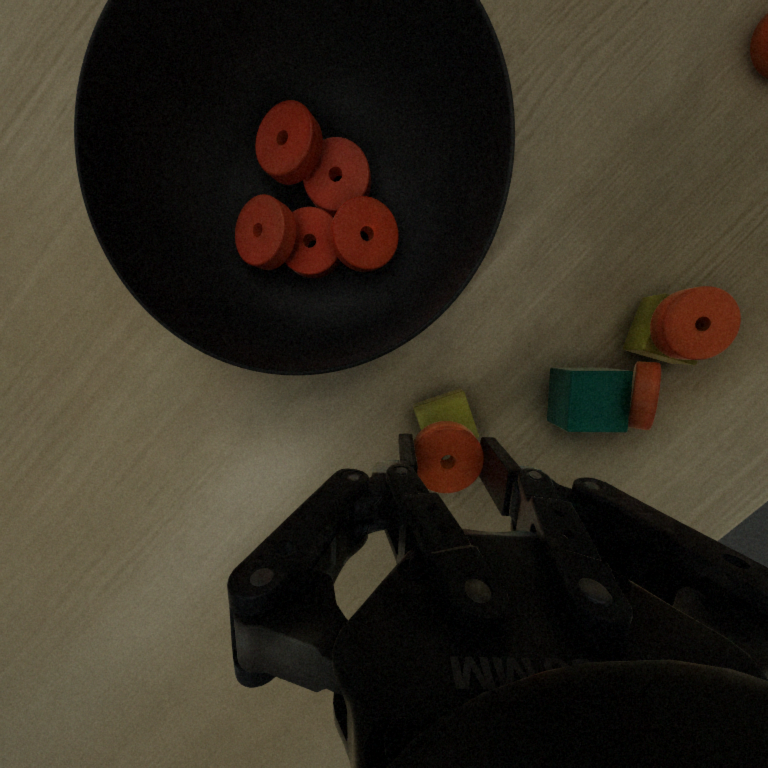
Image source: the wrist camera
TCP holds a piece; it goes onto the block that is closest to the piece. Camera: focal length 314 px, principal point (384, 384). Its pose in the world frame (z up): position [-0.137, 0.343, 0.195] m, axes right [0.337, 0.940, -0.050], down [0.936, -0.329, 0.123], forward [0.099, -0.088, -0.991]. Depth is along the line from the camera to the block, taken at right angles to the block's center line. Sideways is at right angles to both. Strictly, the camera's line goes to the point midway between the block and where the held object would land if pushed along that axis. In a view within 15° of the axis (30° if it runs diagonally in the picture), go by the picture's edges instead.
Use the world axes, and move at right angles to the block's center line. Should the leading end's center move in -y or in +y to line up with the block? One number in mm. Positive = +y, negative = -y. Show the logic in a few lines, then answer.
Move right ≈ 8.6 mm, along [-0.12, 0.99, 0.00]
Move away from the camera ≈ -8.6 mm, along [0.99, 0.12, 0.00]
y: 8.6 × 0.99 + -8.6 × 0.12 = 7.5 mm
Answer: 7.5
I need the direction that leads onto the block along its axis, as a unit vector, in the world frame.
[0.00, 0.00, -1.00]
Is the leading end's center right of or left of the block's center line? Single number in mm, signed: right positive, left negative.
-8.6
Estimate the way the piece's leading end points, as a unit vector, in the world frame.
[-0.12, -0.01, -0.99]
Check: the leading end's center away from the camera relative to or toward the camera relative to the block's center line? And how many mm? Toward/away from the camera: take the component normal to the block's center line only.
8.6 mm away
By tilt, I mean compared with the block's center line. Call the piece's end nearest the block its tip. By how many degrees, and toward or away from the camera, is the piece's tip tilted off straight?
7 degrees, toward the camera.
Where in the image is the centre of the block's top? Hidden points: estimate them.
(446, 422)
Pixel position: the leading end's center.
(444, 452)
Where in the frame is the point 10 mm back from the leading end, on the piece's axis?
(447, 461)
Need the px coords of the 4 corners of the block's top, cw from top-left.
(412, 407), (464, 390), (480, 437), (429, 454)
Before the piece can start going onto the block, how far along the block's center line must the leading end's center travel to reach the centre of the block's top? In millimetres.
19.5 mm
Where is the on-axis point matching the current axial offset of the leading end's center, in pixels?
(451, 431)
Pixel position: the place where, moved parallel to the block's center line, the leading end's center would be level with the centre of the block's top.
(439, 441)
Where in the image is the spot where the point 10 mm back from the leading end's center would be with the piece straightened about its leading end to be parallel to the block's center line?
(446, 459)
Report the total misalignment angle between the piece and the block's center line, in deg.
7
